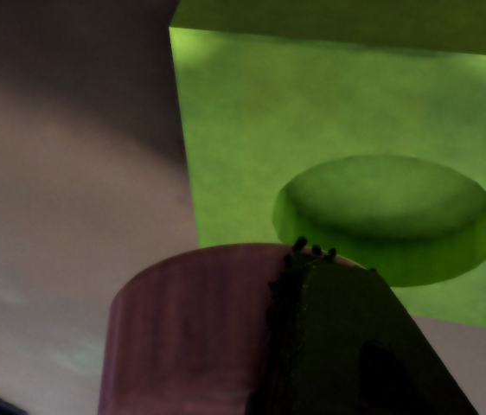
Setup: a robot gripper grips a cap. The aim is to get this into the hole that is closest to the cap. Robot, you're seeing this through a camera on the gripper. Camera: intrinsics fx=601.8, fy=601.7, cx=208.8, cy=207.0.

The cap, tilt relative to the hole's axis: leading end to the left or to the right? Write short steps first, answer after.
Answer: Leading end at (249, 312)
10 mm back along its center line: (251, 361)
If it were straight, that would be at (239, 360)
The difference has a component of 12.1 px to the right
At about 5.45 px/mm, that's 12.1 / 5.45 = 2.2 mm
Its rear end leans asin(2.2 / 10) = 13° that way, so its leading end points to the left
Final answer: left

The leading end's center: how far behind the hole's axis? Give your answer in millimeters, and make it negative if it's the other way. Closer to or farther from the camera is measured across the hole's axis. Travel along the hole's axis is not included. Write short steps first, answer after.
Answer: Leading end at (249, 312), hole at (380, 229)
Gap along the axis ≈ 39.1 mm
Pushed straight in, it lands at (280, 162)
Its miss has a component of 53.8 px toward the viewer
Scale that way ≈ 2.6 px/mm
Offset = 53.8 / 2.6 = 20.7 mm
Final answer: -20.7

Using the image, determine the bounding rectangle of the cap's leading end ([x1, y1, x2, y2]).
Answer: [113, 236, 387, 365]

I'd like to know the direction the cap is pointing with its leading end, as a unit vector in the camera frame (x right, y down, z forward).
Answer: [0.00, -0.80, 0.60]

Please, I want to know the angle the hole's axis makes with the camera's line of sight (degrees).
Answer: 54

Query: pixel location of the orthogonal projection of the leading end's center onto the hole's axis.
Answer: (370, 377)
